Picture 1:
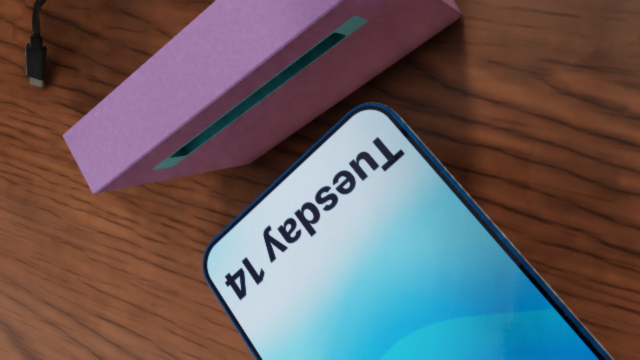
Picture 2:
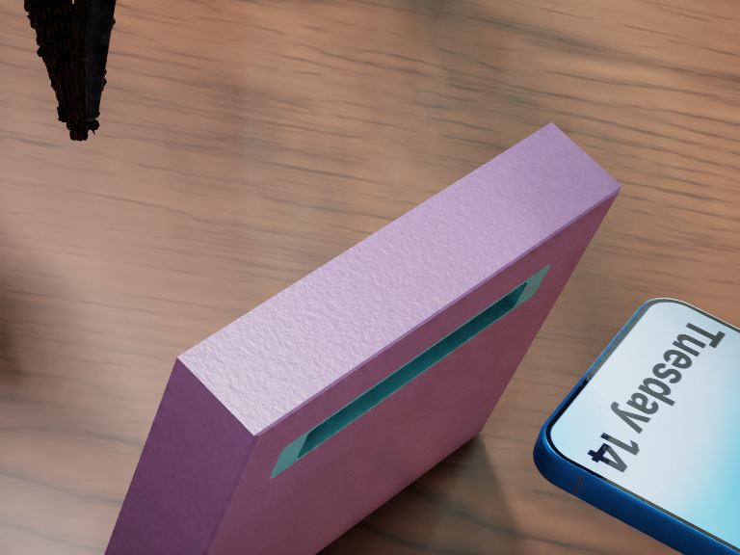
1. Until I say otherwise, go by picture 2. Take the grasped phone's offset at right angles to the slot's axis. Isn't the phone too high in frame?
Yes
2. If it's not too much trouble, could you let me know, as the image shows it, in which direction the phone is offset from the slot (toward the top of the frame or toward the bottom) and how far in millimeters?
Toward the top of the frame, 27.3 mm
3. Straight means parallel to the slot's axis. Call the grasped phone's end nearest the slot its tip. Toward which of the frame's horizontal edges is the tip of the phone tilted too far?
Toward the bottom edge
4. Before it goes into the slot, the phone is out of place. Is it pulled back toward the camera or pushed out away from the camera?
Pulled back
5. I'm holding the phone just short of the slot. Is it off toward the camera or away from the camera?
It's off toward the camera.
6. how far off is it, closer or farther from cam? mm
closer, 16.3 mm
